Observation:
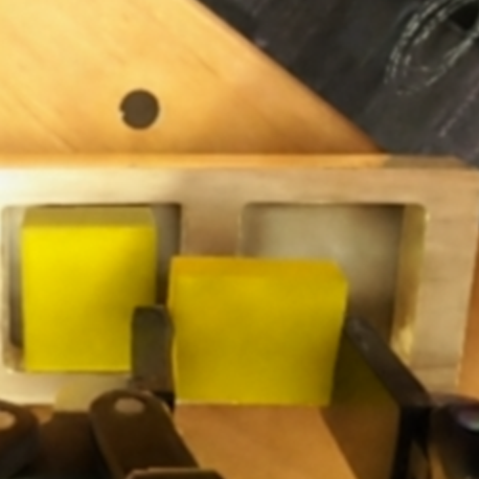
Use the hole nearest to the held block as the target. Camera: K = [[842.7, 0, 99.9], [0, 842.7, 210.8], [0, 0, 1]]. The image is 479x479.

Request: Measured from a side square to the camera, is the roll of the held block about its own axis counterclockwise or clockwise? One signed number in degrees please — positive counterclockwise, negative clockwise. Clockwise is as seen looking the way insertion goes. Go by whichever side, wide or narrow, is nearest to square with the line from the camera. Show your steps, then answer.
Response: Across its leading end, its midline runs from [165, 316] to [327, 321]
Square to the camera, that would run from [169, 344] to [324, 292]
So it's rolled about 22° clockwise
So: -22

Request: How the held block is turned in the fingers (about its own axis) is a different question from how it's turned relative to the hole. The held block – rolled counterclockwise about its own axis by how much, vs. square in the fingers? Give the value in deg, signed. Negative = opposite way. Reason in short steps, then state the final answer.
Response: Across its leading end, its midline runs from [165, 316] to [327, 321]
Square in the fingers, that would run from [165, 315] to [327, 322]
So it's rolled about 1° counterclockwise
So: +1

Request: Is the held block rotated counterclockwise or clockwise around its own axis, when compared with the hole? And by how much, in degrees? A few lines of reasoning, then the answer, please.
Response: Across its leading end, its midline runs from [165, 316] to [327, 321]
Matched to the hole, that would run from [165, 317] to [327, 320]
So it's rolled about 1° clockwise
So: Clockwise, 1°

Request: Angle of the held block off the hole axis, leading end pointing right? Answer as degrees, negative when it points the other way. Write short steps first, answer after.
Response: Leading end at [246, 318]
10 mm back along its center line: [254, 341]
If it were straight, that would be at [256, 338]
The difference has a component of 1.7 px left
At about 5.32 px/mm, that's 1.7 / 5.32 = 0.3 mm
Its tail end leans asin(0.3 / 10) = 2° that way, so its leading end points right
So: +2

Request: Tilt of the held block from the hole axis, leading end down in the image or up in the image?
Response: Up

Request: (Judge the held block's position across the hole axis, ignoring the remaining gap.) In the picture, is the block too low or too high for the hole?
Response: It's too low in the picture.

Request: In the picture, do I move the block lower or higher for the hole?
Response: Move it higher in the picture.

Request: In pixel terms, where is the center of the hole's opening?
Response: [327, 288]

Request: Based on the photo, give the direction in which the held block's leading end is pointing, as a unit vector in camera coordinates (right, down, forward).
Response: [0.01, -0.31, 0.95]

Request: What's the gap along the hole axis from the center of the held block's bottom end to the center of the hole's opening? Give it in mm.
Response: 14.4 mm

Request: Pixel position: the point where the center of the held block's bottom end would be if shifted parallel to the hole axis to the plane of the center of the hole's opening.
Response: [233, 294]
